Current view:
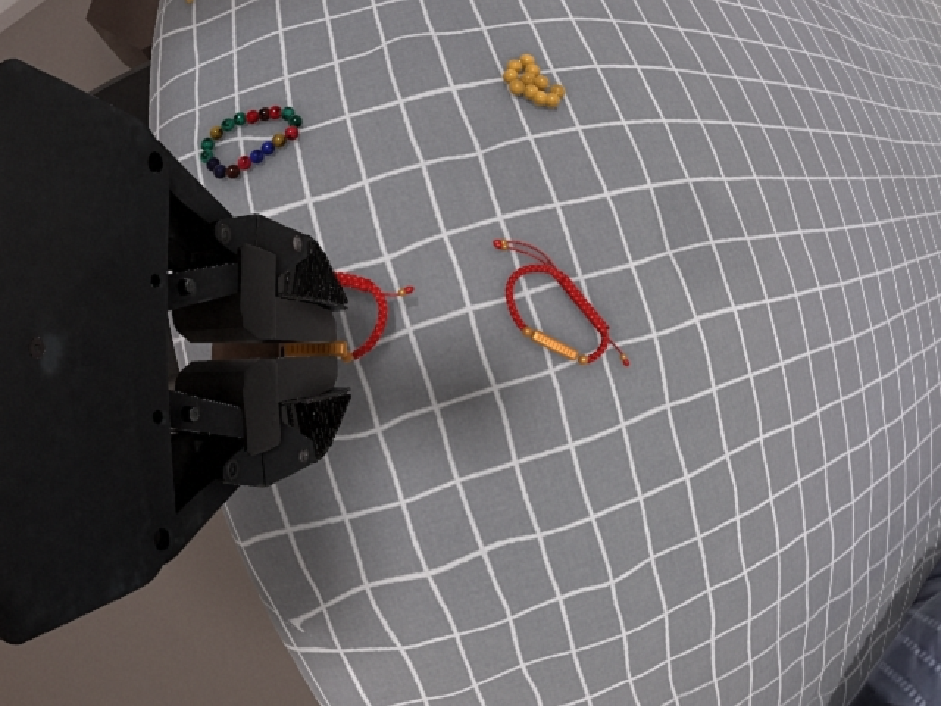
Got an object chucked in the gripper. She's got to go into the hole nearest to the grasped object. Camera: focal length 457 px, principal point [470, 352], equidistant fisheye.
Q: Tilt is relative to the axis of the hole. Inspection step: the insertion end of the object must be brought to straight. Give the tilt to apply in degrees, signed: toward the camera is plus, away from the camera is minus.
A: 11°
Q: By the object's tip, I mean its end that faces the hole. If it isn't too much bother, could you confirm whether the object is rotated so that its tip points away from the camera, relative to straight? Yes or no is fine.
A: Yes
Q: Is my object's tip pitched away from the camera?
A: Yes.
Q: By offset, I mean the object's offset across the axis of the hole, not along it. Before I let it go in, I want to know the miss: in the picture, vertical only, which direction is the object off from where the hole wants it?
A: Up
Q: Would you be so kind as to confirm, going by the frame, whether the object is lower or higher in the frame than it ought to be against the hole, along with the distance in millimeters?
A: Higher, 2.7 mm
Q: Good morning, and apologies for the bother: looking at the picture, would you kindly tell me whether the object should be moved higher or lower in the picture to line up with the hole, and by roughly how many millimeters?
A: Lower, by 2.7 mm
